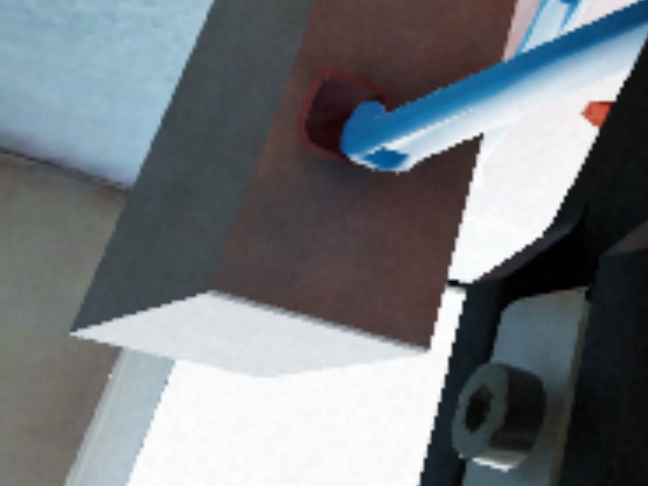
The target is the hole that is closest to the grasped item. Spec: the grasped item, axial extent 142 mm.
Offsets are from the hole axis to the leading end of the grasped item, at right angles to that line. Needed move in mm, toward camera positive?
1 mm
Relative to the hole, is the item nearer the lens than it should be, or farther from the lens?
Farther
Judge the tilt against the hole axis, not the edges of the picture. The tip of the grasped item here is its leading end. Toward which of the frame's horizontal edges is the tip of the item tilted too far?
Toward the bottom edge
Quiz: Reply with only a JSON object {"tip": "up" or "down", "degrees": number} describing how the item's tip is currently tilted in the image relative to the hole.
{"tip": "down", "degrees": 3}
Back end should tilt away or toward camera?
toward
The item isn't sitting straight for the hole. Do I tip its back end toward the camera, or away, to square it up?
Toward
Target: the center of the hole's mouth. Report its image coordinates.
(345, 118)
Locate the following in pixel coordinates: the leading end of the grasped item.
(367, 145)
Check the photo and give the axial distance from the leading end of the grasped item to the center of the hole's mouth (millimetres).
1 mm
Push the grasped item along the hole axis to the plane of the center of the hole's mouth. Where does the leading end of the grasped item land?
(363, 147)
